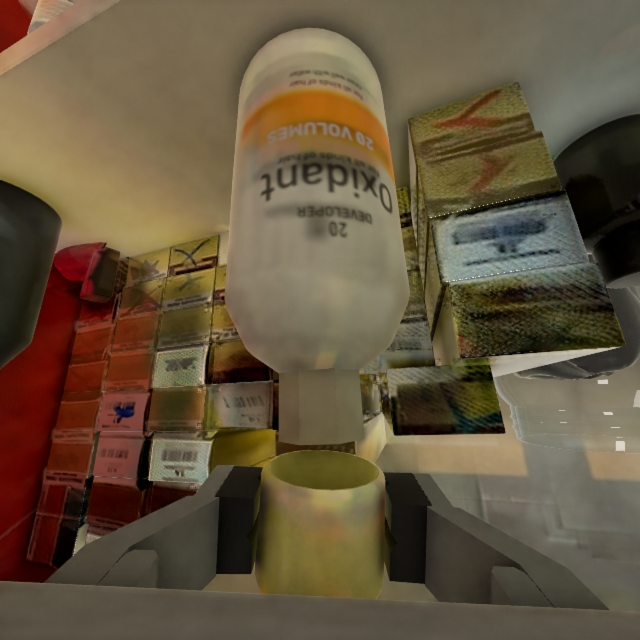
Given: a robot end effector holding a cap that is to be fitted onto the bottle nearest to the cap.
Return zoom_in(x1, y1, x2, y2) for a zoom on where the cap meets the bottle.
zoom_in(220, 410, 420, 610)
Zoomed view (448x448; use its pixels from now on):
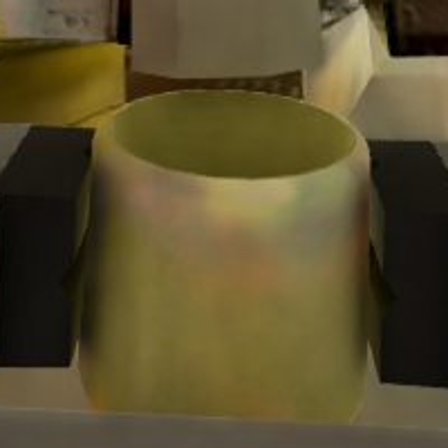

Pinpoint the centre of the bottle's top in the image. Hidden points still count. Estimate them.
(229, 62)

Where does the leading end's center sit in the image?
(231, 125)

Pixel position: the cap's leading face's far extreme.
(230, 86)

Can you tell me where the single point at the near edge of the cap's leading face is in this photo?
(231, 187)

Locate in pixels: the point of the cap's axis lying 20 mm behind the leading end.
(224, 306)

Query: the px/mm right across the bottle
6.9

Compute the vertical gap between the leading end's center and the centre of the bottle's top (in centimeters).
0.59 cm

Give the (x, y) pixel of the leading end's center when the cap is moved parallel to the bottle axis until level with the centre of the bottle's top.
(229, 74)

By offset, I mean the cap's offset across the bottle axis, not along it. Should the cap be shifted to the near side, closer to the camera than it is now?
No

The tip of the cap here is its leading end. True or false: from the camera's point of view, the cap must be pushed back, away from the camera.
True

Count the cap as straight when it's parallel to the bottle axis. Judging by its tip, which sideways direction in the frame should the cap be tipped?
Left

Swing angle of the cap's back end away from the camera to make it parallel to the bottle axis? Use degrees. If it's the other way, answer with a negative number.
-6

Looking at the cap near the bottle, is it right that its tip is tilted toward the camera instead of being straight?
Yes
